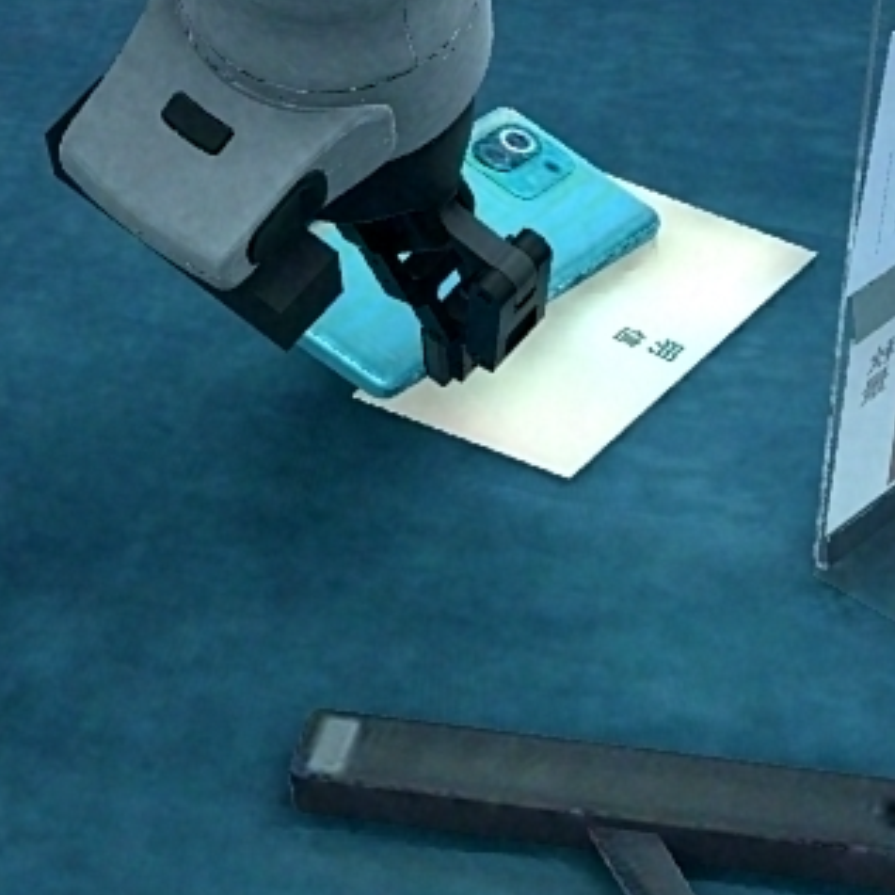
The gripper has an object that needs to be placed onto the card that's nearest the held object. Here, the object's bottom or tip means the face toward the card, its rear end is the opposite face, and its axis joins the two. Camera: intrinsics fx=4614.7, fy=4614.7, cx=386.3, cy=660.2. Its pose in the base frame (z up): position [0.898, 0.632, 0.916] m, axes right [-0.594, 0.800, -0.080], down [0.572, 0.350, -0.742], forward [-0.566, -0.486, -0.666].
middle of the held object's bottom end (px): (448, 261)
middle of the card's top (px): (582, 319)
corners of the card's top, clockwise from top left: (339, 390), (587, 166), (820, 251), (576, 486)
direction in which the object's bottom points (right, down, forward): [-0.28, 0.69, 0.67]
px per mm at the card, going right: 3.0
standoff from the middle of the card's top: 27 mm
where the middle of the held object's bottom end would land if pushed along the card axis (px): (454, 326)

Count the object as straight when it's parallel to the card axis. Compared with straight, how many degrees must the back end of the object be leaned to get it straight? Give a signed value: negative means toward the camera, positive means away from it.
+3°

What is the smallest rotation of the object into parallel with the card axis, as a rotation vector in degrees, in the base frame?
[18, 11, 0]

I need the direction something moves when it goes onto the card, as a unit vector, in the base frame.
[0.00, 0.00, -1.00]

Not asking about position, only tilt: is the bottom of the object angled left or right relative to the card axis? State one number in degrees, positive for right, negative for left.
-21

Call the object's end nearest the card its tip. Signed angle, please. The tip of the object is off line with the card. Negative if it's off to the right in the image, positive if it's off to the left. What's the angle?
21°

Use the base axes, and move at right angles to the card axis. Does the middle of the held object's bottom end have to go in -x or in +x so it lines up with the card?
-x

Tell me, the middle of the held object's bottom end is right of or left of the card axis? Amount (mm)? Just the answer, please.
left, 43 mm

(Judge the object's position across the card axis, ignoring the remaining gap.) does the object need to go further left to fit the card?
no

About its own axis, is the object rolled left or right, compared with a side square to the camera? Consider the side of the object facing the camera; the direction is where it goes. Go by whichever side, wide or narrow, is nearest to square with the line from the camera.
left
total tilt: 21°
